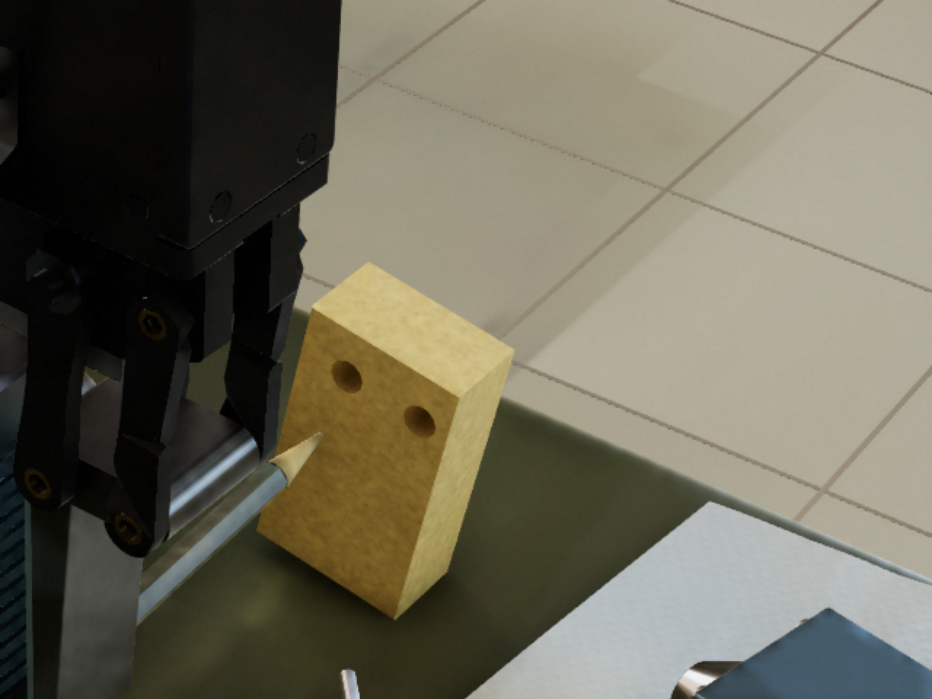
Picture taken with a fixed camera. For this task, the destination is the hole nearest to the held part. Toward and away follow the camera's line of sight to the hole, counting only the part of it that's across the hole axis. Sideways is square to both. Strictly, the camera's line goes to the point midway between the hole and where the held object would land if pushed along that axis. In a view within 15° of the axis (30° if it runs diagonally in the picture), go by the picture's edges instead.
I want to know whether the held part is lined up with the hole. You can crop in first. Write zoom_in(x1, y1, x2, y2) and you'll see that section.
zoom_in(190, 350, 420, 580)
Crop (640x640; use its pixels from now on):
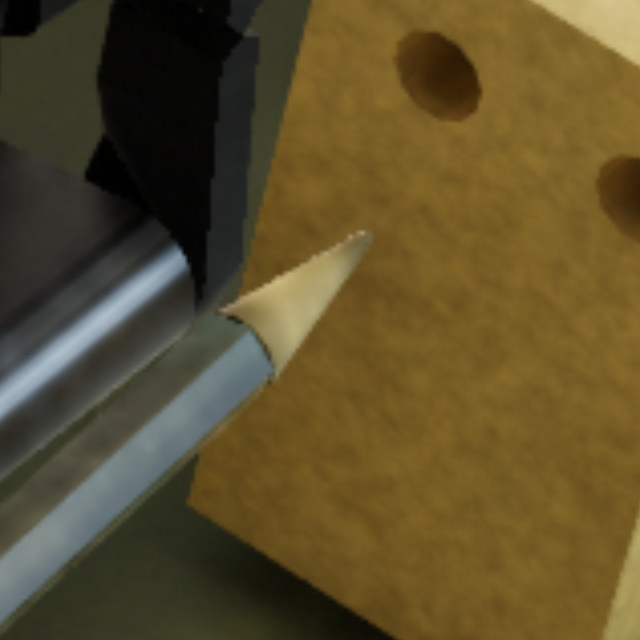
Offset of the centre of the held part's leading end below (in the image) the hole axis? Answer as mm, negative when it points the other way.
6.0
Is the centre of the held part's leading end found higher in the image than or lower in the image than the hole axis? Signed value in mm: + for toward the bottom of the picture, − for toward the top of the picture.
6.0
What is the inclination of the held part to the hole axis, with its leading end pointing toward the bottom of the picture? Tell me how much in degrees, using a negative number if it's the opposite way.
-2
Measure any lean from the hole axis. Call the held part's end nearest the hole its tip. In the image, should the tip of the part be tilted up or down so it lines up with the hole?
down
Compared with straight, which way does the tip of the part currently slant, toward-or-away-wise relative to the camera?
Toward the camera
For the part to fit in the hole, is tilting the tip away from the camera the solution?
Yes
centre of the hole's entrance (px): [437, 76]
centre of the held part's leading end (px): [368, 235]
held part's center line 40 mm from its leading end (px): [43, 532]
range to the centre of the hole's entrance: 66.9 cm
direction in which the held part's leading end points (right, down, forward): [0.56, -0.52, 0.64]
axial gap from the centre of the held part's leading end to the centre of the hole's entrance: 13.4 mm
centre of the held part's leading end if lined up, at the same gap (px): [337, 157]
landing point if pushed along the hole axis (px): [468, 152]
